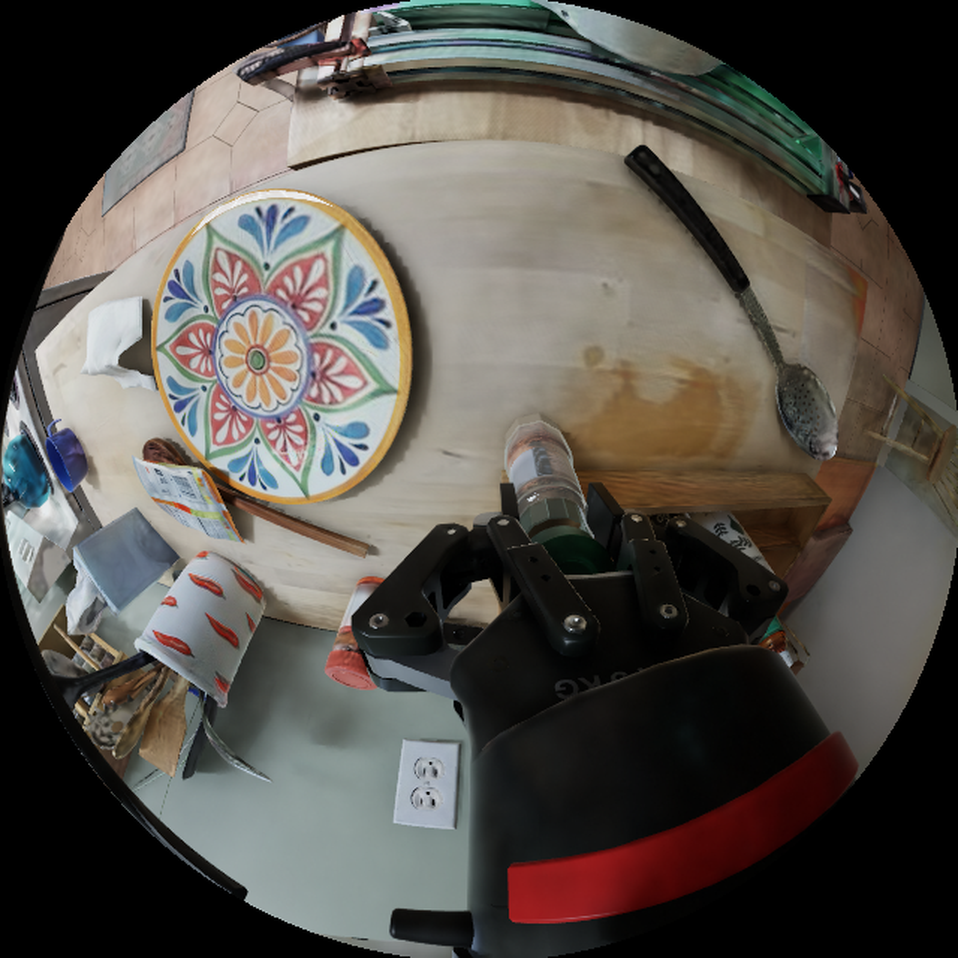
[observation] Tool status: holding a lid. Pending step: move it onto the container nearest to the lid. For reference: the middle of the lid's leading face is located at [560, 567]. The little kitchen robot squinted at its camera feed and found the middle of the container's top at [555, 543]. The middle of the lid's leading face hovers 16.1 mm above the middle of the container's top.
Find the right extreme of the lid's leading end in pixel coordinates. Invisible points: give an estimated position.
[601, 556]
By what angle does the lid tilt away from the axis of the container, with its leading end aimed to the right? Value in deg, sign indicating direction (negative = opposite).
-7
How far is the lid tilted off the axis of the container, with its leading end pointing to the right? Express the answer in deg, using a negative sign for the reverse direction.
-7
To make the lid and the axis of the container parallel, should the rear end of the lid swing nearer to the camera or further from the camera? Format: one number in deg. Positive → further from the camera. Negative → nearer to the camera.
25
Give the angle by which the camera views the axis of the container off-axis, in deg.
45
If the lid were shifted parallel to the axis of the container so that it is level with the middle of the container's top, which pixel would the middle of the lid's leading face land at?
[555, 543]
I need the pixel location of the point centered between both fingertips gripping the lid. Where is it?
[549, 498]
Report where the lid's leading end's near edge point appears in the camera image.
[549, 527]
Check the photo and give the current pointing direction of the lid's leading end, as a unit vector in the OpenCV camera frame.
[0.04, -0.13, 0.99]
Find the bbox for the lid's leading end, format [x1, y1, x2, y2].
[516, 525, 602, 606]
